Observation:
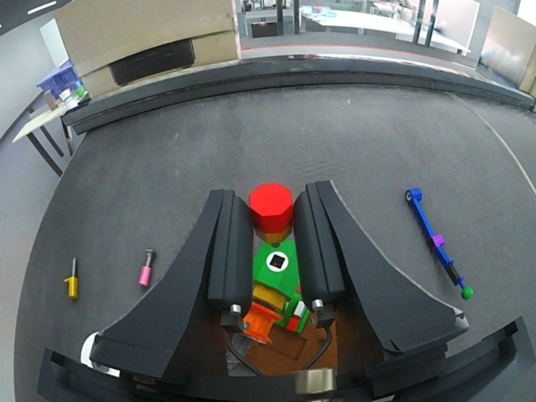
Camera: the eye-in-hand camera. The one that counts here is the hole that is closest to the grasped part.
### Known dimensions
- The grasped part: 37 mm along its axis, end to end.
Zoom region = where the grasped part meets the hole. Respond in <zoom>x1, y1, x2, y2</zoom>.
<zoom>220, 200, 320, 300</zoom>
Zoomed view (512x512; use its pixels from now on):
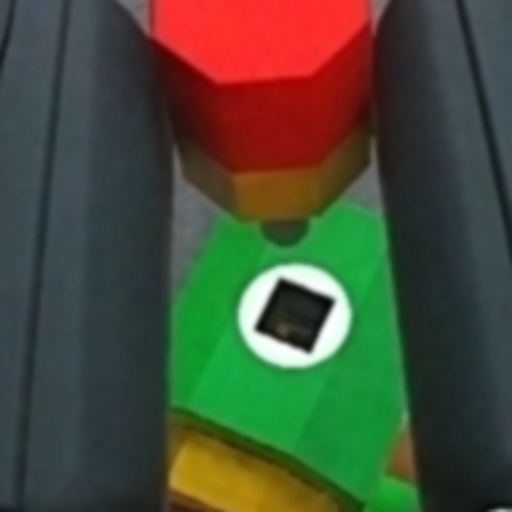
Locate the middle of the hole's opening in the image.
(294, 314)
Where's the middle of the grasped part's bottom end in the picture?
(285, 233)
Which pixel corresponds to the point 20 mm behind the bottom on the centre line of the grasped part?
(273, 120)
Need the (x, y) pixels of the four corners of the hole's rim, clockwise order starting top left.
(281, 280), (332, 301), (308, 350), (256, 328)
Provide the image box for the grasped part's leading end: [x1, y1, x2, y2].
[262, 212, 309, 253]
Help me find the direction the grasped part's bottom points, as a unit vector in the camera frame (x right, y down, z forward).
[0.08, 0.63, 0.77]
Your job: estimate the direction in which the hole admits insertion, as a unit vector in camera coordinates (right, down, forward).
[0.06, 0.58, 0.81]
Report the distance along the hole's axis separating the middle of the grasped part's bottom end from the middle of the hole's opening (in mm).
24.9
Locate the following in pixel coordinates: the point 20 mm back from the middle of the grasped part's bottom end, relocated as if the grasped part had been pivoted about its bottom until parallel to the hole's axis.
(278, 133)
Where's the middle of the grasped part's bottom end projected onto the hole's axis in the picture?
(288, 225)
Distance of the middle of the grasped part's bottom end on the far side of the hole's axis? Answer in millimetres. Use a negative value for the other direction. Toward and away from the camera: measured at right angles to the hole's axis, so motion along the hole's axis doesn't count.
-0.8
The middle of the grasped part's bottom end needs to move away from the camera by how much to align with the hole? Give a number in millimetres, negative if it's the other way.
0.8
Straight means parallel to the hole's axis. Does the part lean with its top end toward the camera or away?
away
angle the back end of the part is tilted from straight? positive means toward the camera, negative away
-4°
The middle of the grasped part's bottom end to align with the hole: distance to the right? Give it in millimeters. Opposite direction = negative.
0.3
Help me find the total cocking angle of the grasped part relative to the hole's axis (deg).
4
